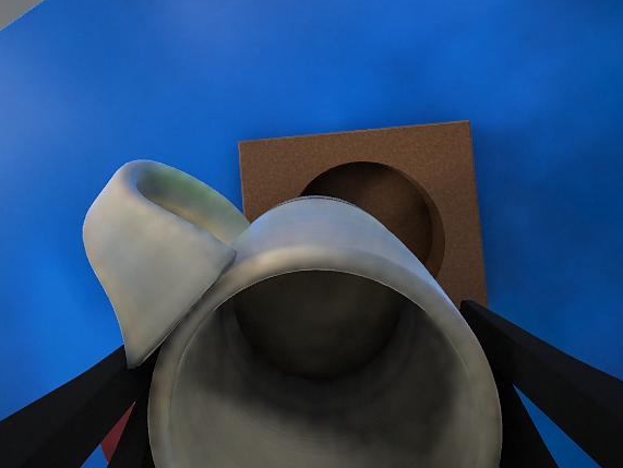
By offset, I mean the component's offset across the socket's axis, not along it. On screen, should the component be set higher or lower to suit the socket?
higher

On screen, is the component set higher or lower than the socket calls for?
lower

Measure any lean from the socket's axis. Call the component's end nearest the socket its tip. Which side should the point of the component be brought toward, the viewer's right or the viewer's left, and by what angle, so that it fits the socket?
The viewer's right, 5°

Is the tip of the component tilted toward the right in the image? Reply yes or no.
no

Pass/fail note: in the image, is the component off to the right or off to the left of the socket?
Off to the left

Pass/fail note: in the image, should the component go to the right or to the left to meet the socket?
To the right
